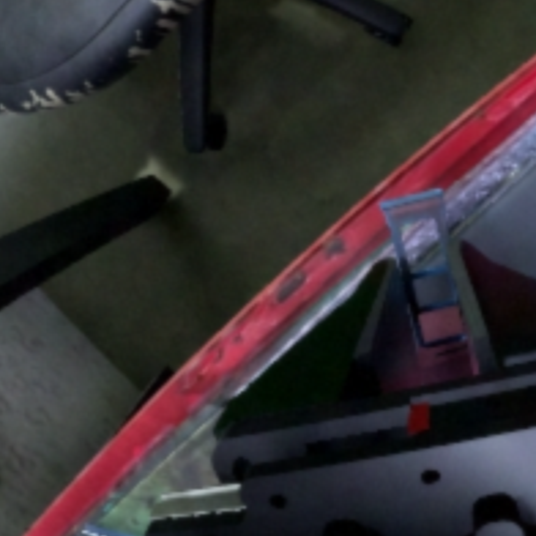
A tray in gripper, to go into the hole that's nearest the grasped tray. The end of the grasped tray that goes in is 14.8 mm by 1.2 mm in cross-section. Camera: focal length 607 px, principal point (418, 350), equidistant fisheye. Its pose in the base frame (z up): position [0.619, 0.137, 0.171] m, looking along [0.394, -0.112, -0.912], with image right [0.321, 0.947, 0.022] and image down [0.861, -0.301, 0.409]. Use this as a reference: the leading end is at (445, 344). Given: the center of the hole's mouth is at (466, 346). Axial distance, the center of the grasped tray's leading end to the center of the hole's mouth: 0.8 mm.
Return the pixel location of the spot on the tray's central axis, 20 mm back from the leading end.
(429, 275)
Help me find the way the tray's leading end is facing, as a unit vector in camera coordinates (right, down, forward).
[0.23, 0.91, 0.35]
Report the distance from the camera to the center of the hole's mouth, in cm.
16.5 cm
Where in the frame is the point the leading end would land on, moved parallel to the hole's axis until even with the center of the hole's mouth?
(446, 346)
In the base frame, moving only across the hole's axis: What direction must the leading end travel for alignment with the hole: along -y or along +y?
+y
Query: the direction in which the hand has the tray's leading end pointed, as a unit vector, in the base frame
[0.99, -0.10, 0.06]
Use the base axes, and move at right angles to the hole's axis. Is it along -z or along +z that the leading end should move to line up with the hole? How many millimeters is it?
3.9 mm +z
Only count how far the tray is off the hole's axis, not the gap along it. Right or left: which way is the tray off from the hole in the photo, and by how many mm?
Left, 5.1 mm
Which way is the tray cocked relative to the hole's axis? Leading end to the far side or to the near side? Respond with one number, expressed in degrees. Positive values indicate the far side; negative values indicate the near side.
-3
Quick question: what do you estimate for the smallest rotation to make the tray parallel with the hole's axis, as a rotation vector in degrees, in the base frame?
[0, 3, 6]
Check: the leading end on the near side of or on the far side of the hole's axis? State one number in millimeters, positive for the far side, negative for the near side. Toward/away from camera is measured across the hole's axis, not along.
4.2
